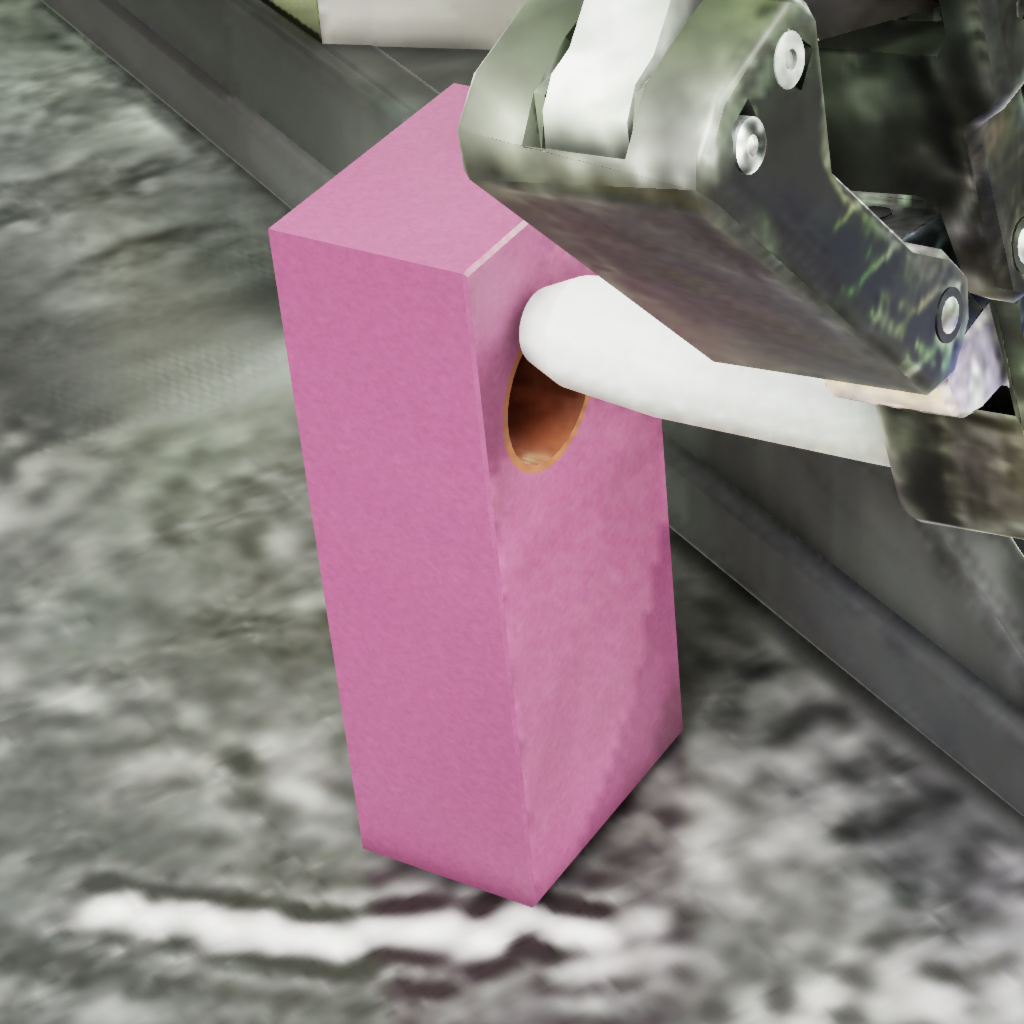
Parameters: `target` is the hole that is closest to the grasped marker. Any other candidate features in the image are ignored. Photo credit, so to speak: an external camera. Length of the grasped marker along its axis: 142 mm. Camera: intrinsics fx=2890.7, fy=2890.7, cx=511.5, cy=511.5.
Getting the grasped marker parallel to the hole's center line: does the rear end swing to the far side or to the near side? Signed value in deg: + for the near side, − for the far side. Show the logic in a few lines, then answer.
If it were straight, the grasped marker would be seen about 61° from end-on
It's seen about 58° from end-on
Its rear end leans 61 - 58 = 3° to the near side, so its leading end points to the far side
=> -3
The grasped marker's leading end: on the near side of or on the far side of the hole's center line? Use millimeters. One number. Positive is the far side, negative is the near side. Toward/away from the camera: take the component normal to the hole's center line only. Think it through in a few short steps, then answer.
Leading end at (539, 325), hole at (549, 389)
Gap along the axis ≈ 1.0 mm
Pushed straight in, it lands at (532, 323)
Its miss has a component of 32.7 px to the near side
Scale that way ≈ 3.53 px/mm
Offset = 32.7 / 3.53 = 9.3 mm
=> -9.3
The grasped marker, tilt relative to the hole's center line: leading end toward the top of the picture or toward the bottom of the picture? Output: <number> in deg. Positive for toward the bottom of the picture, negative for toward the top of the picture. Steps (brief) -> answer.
Leading end at (539, 325)
20 mm back along its center line: (667, 347)
If it were straight, that would be at (670, 356)
The difference has a component of 7.7 px toward the top of the picture
At about 7.72 px/mm, that's 7.7 / 7.72 = 1.0 mm
Its rear end leans asin(1.0 / 20) = 3° that way, so its leading end points toward the bottom of the picture
=> +3
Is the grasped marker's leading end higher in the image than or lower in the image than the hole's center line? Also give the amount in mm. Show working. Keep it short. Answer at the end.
Leading end at (539, 325), hole at (549, 389)
Gap along the axis ≈ 1.0 mm
Pushed straight in, it lands at (532, 323)
Its miss has a component of 60.5 px toward the top of the picture
Scale that way ≈ 7.42 px/mm
Offset = 60.5 / 7.42 = 8.2 mm
=> 8.2 mm higher
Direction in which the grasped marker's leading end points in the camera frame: [-0.83, -0.18, 0.53]
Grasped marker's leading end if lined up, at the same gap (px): (556, 391)
